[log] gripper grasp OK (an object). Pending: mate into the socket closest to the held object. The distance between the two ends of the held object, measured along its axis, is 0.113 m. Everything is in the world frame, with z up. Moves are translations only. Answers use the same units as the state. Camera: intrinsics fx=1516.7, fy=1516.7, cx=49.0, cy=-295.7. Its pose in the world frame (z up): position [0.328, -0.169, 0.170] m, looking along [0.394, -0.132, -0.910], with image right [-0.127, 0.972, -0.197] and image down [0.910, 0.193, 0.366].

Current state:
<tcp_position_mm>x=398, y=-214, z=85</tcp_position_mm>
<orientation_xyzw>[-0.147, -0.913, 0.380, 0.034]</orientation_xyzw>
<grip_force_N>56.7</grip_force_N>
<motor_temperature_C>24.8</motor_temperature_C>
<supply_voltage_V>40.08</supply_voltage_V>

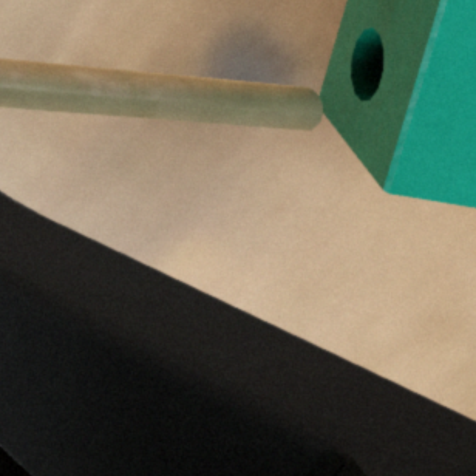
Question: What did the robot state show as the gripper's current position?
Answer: x=398, y=-214, z=85

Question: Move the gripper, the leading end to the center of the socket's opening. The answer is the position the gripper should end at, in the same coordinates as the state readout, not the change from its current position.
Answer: x=396, y=-209, z=78

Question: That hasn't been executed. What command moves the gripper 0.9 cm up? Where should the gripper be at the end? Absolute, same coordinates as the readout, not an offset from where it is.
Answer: x=398, y=-214, z=94
